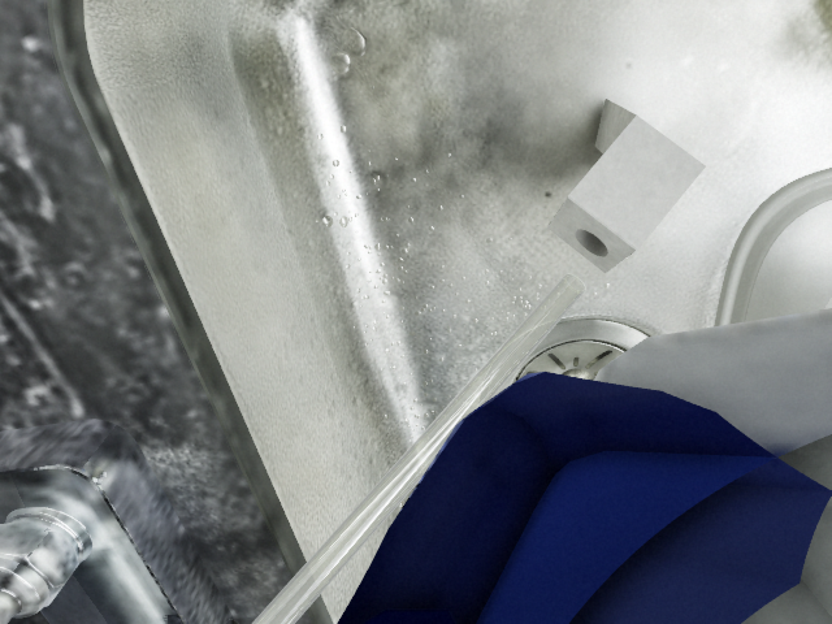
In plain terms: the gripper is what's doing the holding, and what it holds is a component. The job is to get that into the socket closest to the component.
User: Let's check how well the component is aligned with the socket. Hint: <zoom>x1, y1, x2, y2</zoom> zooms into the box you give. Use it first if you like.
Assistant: <zoom>480, 170, 660, 350</zoom>
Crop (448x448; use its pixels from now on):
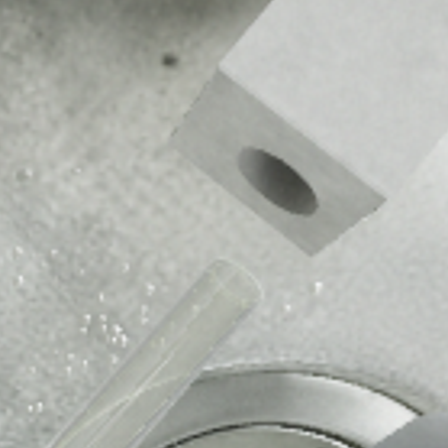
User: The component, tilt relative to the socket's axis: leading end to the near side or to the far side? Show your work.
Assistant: If it were straight, the component would be seen about 71° from end-on
It's seen about 62° from end-on
Its back end leans 71 - 62 = 9° to the near side, so its leading end points to the far side
Answer: far side
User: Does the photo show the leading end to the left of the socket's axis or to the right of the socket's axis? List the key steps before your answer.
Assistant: Leading end at (236,280), socket at (276,182)
Gap along the axis ≈ 16.8 mm
Pushed straight in, it lands at (302,201)
Its miss has a component of 32.2 px right
Scale that way ≈ 6.42 px/mm
Offset = 32.2 / 6.42 = 5.0 mm
Answer: right
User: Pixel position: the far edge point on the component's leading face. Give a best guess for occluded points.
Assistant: (226,292)
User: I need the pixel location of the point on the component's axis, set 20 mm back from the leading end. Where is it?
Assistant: (158,370)
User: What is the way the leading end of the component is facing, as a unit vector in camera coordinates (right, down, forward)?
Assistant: [0.67, -0.69, 0.26]
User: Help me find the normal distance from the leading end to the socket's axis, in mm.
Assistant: 5.0
